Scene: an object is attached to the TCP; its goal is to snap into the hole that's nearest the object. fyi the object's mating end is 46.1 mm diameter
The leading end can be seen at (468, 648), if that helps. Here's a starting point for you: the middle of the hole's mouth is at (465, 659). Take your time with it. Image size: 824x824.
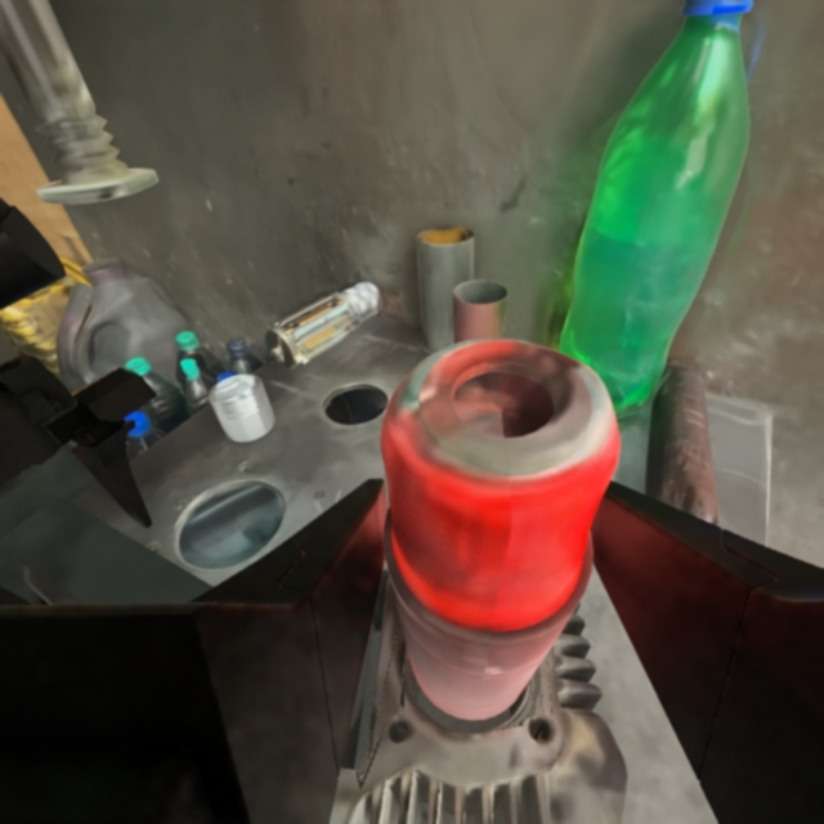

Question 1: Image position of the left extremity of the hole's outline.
(406, 650)
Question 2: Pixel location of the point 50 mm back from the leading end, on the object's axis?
(475, 602)
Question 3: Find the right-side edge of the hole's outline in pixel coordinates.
(528, 669)
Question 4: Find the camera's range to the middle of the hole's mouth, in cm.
19.9 cm
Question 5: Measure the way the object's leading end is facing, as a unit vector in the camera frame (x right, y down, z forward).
[0.06, 0.68, 0.73]
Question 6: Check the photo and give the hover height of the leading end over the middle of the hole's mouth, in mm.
6.2 mm
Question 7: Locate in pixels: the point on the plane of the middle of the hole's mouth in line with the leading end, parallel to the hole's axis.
(468, 654)
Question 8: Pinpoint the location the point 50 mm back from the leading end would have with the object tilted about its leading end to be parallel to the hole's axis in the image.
(472, 585)
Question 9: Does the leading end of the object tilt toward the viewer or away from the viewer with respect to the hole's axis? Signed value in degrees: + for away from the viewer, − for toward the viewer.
6
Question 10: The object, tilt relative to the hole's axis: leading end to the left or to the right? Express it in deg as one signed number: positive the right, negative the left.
-1
